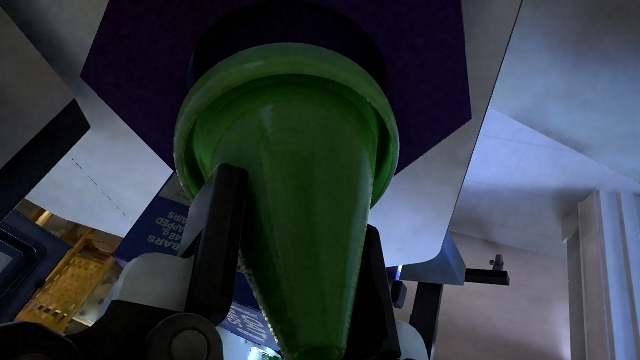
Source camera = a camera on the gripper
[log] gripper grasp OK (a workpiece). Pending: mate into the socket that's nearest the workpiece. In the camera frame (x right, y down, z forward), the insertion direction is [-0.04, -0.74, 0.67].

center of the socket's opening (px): [290, 100]
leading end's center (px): [288, 145]
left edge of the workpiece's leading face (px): [177, 148]
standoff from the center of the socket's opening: 2.73 cm
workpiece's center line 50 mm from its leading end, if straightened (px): [285, 286]
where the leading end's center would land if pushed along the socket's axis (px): [289, 97]

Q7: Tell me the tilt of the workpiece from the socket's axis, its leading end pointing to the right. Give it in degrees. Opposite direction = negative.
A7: -5

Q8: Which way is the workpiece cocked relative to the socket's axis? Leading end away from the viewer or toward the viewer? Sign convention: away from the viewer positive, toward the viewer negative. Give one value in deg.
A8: 8

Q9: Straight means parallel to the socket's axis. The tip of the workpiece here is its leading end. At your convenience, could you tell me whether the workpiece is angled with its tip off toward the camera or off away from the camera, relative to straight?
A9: Away

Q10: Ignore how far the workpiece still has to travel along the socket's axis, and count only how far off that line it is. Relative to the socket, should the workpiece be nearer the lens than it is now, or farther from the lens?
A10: Farther
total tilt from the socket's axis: 9°
